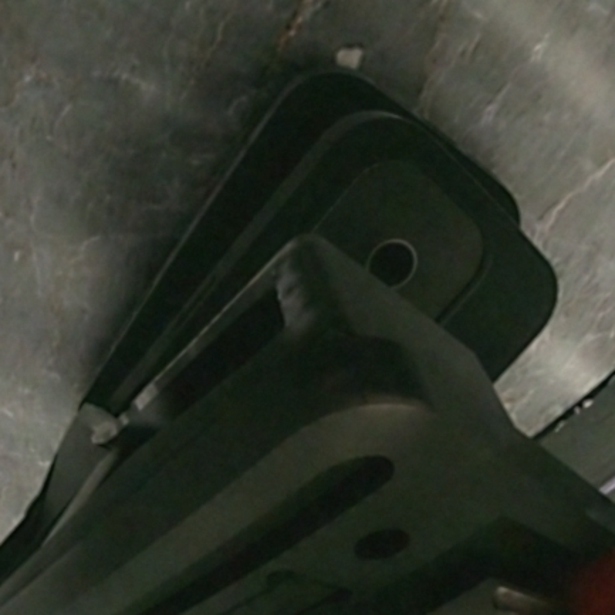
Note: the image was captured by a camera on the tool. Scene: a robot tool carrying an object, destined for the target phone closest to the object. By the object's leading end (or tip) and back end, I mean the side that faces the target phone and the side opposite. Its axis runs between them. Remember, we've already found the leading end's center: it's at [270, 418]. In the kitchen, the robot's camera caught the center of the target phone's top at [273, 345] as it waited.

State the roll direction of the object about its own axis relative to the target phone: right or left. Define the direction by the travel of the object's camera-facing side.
right
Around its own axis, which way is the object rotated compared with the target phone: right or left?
right
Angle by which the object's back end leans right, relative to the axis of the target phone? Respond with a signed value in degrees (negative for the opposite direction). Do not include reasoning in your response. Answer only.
+11
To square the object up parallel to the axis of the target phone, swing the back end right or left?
left
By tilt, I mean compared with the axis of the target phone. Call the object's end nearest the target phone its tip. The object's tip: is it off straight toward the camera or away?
Away, by 8°.
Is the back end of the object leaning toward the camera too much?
Yes
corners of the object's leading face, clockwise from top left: [363, 81], [554, 275], [211, 607], [8, 528]
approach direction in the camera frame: [0.05, -0.57, 0.82]
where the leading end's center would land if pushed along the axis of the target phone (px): [271, 346]
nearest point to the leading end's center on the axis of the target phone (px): [272, 416]
